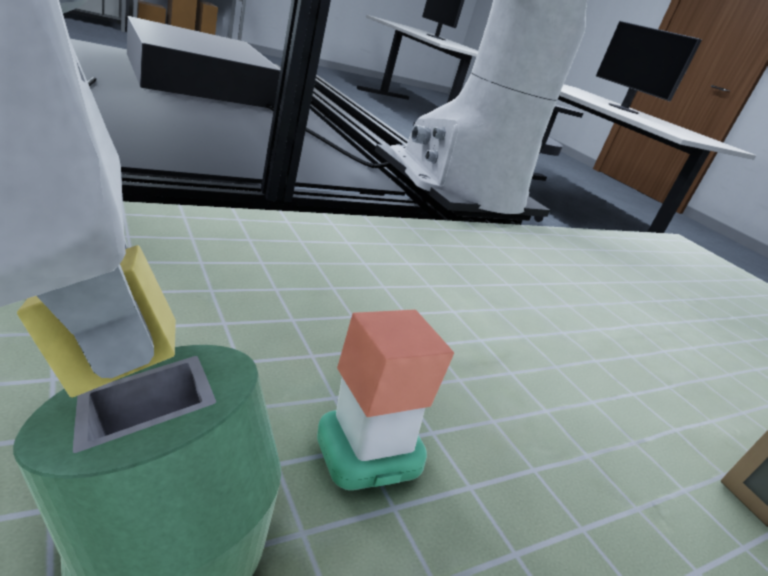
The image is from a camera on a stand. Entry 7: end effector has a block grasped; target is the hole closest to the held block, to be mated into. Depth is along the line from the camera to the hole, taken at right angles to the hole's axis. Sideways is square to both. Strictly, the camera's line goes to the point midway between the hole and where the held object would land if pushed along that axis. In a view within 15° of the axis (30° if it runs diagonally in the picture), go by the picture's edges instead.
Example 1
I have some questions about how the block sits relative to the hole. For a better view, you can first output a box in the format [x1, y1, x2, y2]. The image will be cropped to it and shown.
[60, 290, 260, 490]
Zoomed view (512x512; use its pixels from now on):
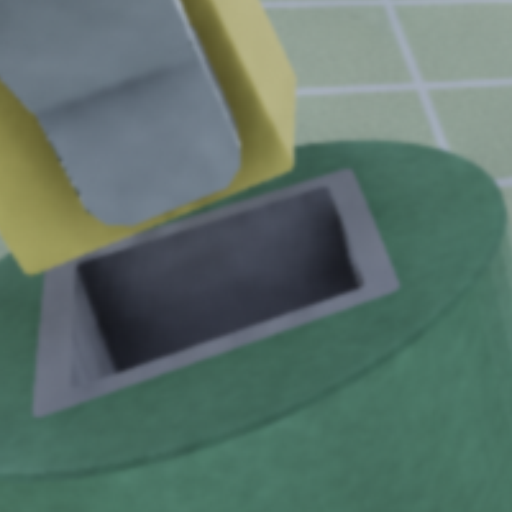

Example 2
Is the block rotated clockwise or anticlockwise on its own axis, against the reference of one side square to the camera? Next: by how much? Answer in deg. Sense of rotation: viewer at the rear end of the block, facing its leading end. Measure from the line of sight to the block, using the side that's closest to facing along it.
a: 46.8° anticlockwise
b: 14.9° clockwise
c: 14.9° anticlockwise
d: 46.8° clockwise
b

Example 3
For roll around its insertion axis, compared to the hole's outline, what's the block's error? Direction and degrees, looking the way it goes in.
Clockwise 7.3°

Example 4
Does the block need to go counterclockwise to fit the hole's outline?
Yes

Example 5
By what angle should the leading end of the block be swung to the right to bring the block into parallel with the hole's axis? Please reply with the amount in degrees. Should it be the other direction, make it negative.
-8.8

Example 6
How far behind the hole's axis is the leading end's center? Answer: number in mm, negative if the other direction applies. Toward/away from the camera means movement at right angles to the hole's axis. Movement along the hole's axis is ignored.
10

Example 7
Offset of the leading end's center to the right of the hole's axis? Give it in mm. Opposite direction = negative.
0
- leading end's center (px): [175, 169]
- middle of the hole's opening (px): [214, 275]
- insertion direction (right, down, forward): [0.13, 0.92, 0.36]
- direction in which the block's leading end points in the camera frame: [0.27, 0.88, 0.40]
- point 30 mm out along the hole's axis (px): [147, 79]

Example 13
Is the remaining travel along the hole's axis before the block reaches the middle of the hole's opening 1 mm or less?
no
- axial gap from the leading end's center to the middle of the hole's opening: 13 mm
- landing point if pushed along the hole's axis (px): [202, 247]
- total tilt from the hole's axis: 8.9°
